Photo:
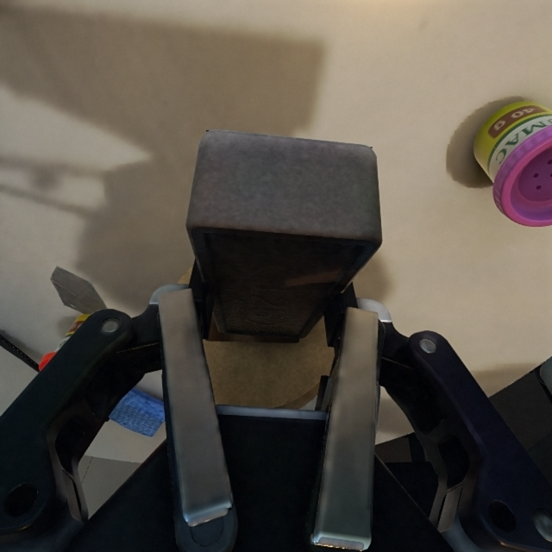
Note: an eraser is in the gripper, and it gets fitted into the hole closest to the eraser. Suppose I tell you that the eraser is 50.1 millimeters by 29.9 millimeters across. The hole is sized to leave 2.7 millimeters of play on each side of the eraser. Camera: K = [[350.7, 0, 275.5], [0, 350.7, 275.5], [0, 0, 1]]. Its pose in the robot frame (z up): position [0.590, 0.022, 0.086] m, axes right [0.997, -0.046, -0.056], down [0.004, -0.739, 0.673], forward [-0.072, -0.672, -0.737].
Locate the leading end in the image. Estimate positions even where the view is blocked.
(263, 311)
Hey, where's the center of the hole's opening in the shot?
(253, 313)
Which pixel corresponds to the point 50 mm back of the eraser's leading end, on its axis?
(269, 282)
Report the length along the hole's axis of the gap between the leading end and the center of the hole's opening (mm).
5.4 mm
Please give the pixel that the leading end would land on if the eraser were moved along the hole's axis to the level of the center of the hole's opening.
(264, 315)
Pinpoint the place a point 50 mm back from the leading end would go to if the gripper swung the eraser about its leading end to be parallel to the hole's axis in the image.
(253, 270)
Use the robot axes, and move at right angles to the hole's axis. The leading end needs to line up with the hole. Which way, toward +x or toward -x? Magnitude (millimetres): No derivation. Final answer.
-x, 6.6 mm
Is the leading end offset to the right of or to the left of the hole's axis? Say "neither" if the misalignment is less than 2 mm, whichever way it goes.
right
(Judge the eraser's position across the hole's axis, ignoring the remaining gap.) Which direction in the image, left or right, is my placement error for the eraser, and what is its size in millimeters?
Right, 6.0 mm
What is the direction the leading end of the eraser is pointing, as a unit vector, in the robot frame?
[-0.15, -0.89, -0.43]
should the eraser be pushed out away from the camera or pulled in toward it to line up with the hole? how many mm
pushed out away from the camera, 2.9 mm
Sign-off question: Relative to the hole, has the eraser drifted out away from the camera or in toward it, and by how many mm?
In toward the camera, 2.9 mm
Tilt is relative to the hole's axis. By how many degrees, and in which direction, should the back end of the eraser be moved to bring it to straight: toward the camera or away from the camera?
9°, away from the camera
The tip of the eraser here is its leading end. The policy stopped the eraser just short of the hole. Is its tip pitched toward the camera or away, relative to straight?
Its tip is pitched away from the camera.
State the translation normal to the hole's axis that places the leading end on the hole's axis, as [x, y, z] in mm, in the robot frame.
[-6.6, 0.3, -0.9]
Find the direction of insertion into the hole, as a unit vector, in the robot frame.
[0.00, -0.94, -0.34]
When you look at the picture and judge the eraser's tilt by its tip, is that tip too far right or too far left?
The tip is too far left.
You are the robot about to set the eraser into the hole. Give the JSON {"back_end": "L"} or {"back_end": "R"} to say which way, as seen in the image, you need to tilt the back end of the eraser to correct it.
{"back_end": "L"}
